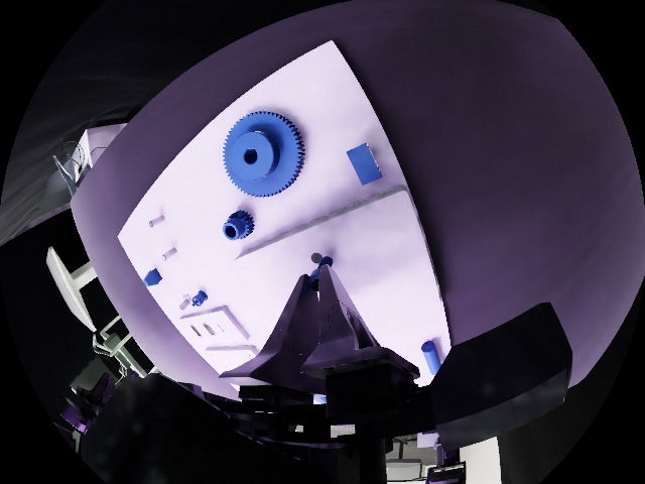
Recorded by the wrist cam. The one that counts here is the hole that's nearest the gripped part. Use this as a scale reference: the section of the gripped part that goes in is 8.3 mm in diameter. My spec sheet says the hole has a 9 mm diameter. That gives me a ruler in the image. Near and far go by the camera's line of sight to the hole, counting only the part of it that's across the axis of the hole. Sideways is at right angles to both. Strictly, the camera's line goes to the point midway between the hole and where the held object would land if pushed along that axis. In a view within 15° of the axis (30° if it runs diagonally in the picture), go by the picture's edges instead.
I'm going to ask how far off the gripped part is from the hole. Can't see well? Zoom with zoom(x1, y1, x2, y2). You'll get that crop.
zoom(260, 220, 370, 330)
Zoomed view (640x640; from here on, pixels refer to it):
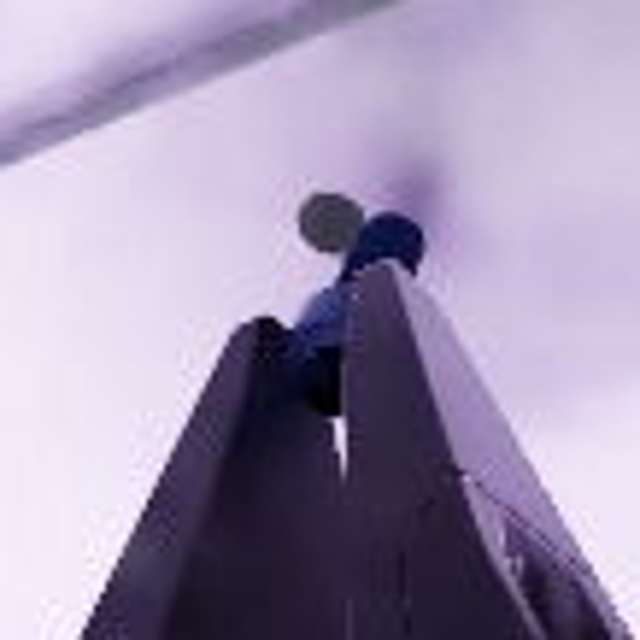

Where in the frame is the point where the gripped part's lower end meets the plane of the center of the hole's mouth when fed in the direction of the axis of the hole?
(396,232)

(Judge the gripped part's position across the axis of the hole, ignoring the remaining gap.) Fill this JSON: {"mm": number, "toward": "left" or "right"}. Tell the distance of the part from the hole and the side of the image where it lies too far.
{"mm": 8, "toward": "right"}

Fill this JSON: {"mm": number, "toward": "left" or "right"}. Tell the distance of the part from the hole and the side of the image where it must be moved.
{"mm": 8, "toward": "left"}

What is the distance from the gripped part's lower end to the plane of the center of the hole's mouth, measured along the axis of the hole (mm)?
2

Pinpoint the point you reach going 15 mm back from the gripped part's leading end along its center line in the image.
(364,305)

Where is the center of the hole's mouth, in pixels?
(331,224)

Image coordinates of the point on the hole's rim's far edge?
(319,252)

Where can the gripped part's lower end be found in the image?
(392,240)

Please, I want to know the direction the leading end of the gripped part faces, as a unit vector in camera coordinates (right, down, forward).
[0.23, -0.41, 0.89]

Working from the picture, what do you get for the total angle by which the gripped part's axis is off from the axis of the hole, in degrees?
1
